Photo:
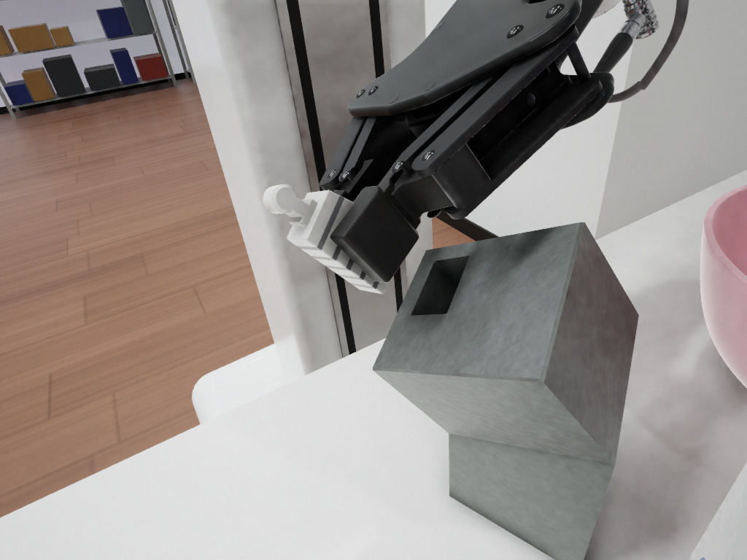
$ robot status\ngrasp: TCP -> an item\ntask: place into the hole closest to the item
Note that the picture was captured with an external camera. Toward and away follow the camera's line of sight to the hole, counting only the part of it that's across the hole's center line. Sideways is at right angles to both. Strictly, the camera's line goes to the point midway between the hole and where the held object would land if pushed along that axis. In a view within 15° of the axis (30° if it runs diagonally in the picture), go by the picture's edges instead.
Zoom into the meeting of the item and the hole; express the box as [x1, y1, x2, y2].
[220, 50, 560, 390]
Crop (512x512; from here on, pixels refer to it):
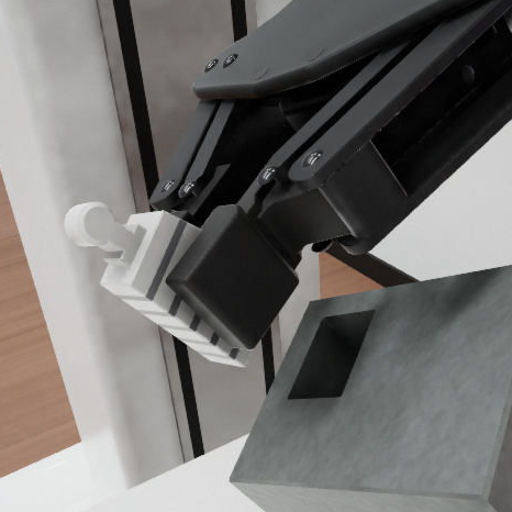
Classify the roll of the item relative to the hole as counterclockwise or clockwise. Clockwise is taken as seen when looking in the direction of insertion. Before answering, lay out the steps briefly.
Across its leading end, its midline runs from (227, 364) to (266, 271)
Matched to the hole, that would run from (234, 364) to (258, 272)
So it's rolled about 13° clockwise
Final answer: Clockwise
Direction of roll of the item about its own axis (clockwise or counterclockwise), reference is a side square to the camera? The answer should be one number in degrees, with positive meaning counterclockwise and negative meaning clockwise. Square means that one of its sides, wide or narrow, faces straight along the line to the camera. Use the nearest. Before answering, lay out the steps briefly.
Across its leading end, its midline runs from (227, 364) to (266, 271)
Square to the camera, that would run from (220, 361) to (273, 272)
So it's rolled about 14° counterclockwise
Final answer: 14
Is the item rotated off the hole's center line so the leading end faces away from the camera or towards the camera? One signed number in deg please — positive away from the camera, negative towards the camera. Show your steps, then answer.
If it were straight, the item would be seen about 61° from end-on
It's seen about 56° from end-on
Its rear end leans 61 - 56 = 5° towards the camera, so its leading end points away from the camera
Final answer: 5
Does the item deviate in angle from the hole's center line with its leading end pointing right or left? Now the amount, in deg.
Right, 13°
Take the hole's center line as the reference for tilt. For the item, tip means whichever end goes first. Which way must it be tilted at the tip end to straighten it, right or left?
left
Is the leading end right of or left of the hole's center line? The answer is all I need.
Left
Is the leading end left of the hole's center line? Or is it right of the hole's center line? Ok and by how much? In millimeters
Left, 7.3 mm
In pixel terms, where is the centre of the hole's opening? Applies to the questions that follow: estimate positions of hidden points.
(331, 354)
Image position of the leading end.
(247, 317)
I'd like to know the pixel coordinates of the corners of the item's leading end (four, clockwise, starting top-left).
(248, 271), (285, 271), (245, 368), (210, 361)
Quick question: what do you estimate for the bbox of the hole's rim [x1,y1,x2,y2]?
[286, 309, 375, 399]
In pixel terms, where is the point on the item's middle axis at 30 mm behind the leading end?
(120, 242)
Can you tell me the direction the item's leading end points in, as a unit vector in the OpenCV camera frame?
[0.73, 0.40, 0.55]
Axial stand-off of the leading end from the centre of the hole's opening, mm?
20.4 mm
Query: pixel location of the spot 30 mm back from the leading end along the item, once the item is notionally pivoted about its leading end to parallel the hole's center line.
(141, 207)
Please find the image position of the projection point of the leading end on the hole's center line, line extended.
(273, 290)
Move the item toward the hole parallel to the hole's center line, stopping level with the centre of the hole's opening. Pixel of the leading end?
(306, 379)
